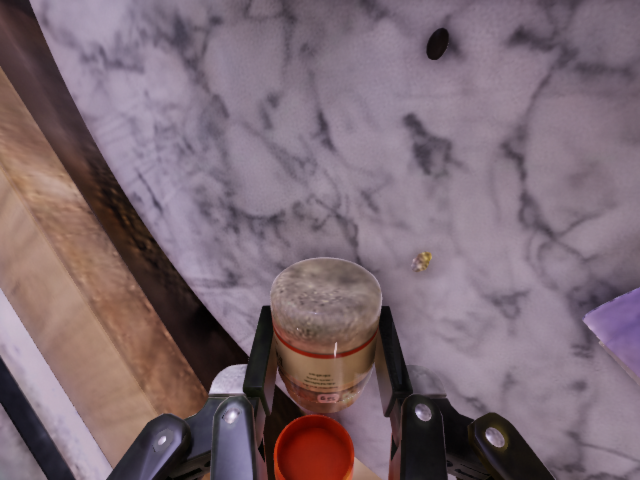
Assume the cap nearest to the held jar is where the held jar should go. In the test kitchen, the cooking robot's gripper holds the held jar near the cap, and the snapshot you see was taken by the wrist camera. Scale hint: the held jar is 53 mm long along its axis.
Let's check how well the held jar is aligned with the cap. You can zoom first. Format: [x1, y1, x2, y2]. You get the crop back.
[190, 150, 520, 480]
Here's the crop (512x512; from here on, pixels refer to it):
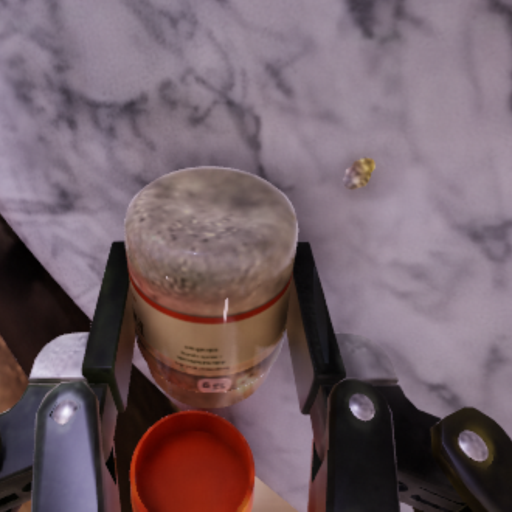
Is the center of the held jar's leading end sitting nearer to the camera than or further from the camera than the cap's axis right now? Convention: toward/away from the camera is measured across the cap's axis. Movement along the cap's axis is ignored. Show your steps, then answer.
Leading end at (209, 343), cap at (192, 463)
Gap along the axis ≈ 50.8 mm
Pushed straight in, it lands at (207, 470)
Its miss has a component of 7.0 px nearer to the camera
Scale that way ≈ 2.96 px/mm
Offset = 7.0 / 2.96 = 2.4 mm
=> nearer
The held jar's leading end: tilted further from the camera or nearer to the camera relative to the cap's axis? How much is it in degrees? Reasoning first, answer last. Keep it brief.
If it were straight, the held jar would be seen about 50° from end-on
It's seen about 38° from end-on
Its rear end leans 50 - 38 = 12° nearer to the camera, so its leading end points further from the camera
=> 12° further
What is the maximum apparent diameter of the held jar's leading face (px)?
128
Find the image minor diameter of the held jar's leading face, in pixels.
112
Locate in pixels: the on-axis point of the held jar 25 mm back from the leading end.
(210, 283)
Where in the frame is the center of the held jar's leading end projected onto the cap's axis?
(192, 338)
